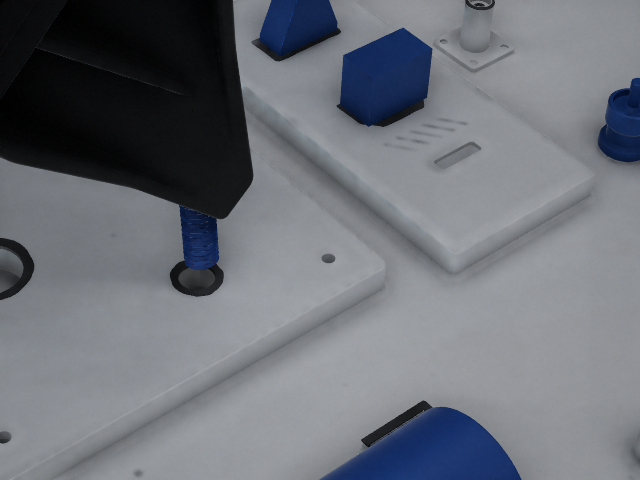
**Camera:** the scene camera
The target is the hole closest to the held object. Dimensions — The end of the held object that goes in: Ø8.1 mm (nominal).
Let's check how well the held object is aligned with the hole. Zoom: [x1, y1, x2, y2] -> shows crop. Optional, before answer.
[110, 180, 280, 350]
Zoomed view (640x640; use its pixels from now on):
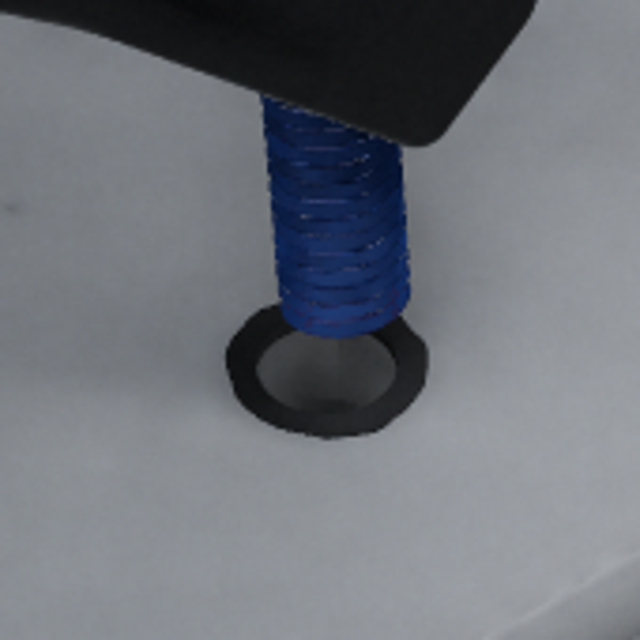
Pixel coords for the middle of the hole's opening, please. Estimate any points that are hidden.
[326, 364]
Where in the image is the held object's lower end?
[344, 299]
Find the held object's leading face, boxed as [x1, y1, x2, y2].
[278, 259, 411, 339]
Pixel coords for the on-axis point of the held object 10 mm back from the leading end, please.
[336, 166]
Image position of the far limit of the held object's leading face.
[344, 259]
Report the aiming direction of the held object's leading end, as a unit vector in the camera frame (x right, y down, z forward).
[0.01, 0.81, 0.59]
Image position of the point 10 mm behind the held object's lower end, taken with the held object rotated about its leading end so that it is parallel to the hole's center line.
[343, 179]
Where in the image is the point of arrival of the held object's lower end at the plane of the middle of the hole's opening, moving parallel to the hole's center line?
[346, 413]
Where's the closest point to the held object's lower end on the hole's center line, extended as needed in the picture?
[325, 249]
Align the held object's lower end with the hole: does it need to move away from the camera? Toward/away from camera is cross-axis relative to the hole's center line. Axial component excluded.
yes
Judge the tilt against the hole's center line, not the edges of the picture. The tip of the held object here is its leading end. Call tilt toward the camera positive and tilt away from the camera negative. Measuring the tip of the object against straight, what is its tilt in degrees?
+7°
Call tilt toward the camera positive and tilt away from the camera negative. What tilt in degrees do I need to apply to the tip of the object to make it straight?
-7°
